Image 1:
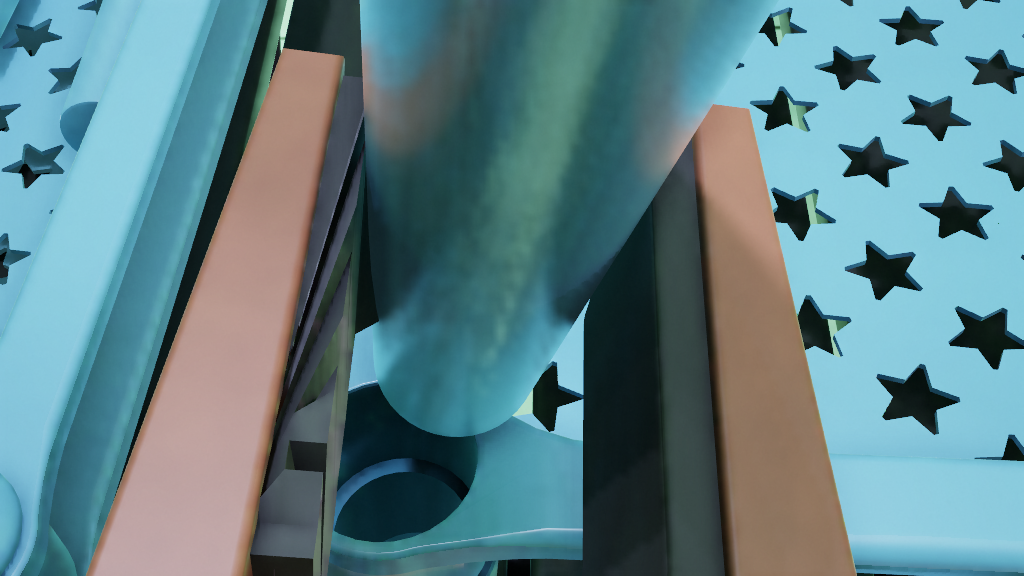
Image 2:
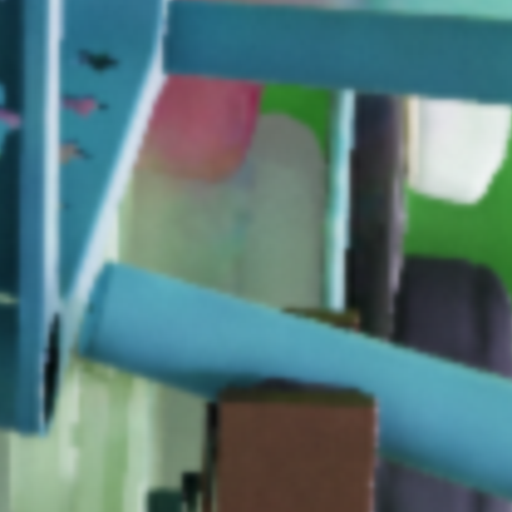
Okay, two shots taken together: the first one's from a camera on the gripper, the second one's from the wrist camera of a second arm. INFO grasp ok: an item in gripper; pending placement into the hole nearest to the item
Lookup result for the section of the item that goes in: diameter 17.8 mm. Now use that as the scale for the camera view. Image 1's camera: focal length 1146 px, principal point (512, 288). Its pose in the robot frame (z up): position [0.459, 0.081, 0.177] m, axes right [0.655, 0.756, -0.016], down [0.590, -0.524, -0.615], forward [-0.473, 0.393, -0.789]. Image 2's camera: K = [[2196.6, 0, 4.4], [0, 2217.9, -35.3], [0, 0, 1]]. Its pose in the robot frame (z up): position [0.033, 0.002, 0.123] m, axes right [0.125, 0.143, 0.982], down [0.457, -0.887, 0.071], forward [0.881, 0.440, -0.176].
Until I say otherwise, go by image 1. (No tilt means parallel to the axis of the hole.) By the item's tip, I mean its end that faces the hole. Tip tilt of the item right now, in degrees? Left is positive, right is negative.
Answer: +4°
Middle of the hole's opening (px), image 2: (52, 370)
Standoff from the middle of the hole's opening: 0.0053 m
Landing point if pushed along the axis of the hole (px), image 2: (59, 303)
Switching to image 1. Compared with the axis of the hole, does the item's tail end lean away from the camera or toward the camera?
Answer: Toward
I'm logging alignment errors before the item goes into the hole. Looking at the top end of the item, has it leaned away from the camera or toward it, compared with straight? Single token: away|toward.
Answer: toward
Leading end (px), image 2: (89, 306)
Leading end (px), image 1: (455, 359)
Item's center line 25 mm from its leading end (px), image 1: (476, 282)
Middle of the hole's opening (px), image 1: (386, 457)
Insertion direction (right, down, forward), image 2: [-0.98, -0.07, 0.18]
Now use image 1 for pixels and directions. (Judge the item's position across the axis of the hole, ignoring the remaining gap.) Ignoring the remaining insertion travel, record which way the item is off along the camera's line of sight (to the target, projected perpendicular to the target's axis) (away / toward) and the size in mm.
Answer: Away, 7.5 mm
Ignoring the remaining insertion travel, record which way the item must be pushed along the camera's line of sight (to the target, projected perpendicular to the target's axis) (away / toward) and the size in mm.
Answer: Toward, 7.5 mm
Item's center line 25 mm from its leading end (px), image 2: (223, 349)
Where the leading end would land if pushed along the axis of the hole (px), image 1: (457, 386)
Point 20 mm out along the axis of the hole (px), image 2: (166, 382)
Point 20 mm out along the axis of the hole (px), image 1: (364, 350)
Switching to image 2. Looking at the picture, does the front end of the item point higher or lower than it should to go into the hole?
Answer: higher
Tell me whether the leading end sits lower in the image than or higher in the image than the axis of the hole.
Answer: Higher
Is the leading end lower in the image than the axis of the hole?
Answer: No
